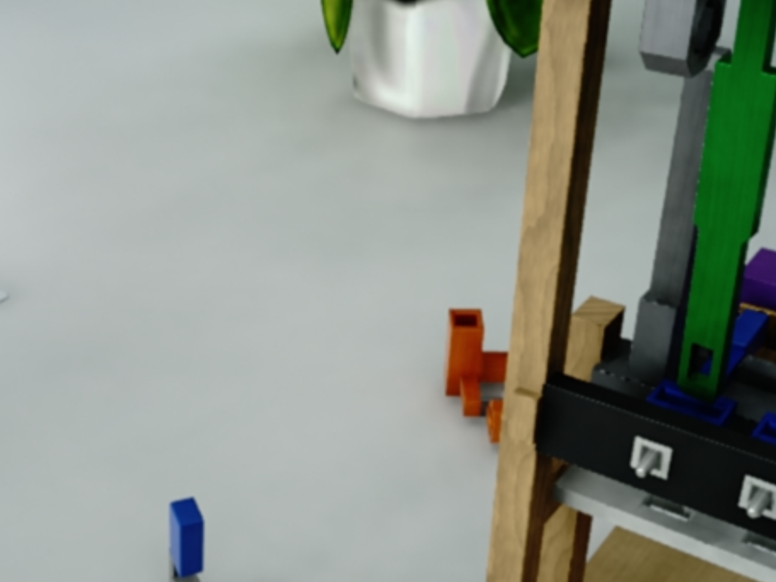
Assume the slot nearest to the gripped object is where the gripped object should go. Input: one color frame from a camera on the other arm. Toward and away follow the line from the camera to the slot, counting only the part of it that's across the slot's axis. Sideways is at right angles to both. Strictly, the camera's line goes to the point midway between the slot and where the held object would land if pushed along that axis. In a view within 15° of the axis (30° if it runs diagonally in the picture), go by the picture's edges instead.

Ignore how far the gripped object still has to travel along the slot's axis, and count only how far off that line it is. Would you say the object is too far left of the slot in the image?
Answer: No

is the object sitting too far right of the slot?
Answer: yes

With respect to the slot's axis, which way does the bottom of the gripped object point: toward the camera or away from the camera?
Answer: away

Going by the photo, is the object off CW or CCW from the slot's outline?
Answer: It's off 7° CW.

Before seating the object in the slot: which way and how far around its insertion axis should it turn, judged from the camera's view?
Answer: counterclockwise 7°

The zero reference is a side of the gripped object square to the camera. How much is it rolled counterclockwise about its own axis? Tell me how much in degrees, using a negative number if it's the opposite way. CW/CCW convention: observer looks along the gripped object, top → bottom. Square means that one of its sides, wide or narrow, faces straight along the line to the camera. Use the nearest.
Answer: -23

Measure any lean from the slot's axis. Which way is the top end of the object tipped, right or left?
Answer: It's tipped left.

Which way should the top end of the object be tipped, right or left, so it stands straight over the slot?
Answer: It should be tipped right.

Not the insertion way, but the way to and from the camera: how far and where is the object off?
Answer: 1 mm too far from the camera

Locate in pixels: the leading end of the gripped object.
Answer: [698, 398]

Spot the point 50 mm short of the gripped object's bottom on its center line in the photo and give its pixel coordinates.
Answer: [721, 250]

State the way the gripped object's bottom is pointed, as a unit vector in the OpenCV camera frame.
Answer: [0.09, 0.80, 0.59]

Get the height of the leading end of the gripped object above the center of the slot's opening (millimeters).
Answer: 1 mm

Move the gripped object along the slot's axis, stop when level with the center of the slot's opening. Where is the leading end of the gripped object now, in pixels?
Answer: [697, 400]

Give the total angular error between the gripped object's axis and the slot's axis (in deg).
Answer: 6°
